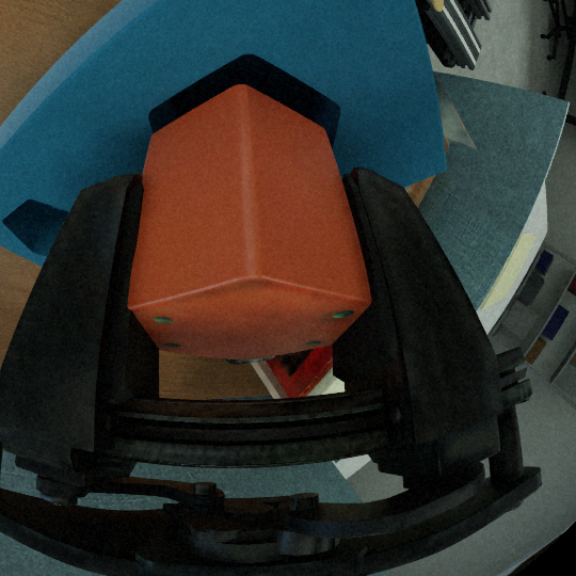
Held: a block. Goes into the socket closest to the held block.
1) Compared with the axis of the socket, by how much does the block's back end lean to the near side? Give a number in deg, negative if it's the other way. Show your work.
Leading end at [241, 166]
30 mm back along its center line: [247, 286]
If it were straight, that would be at [247, 289]
The difference has a component of 3.1 px to the near side
At about 1.92 px/mm, that's 3.1 / 1.92 = 1.6 mm
Its back end leans asin(1.6 / 30) = 3° that way, so its leading end points to the far side
=> 3
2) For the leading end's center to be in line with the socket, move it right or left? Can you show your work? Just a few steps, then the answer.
Leading end at [241, 166], socket at [248, 146]
Gap along the axis ≈ 2.0 mm
Pushed straight in, it lands at [241, 160]
Its miss has a component of 8.0 px left
Scale that way ≈ 4.31 px/mm
Offset = 8.0 / 4.31 = 1.9 mm
=> Right
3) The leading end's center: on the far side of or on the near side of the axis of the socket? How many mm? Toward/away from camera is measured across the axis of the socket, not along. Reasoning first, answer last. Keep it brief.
Leading end at [241, 166], socket at [248, 146]
Gap along the axis ≈ 2.0 mm
Pushed straight in, it lands at [241, 160]
Its miss has a component of 12.7 px to the far side
Scale that way ≈ 2.98 px/mm
Offset = 12.7 / 2.98 = 4.3 mm
=> 4.3 mm to the far side
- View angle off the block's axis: 45 degrees
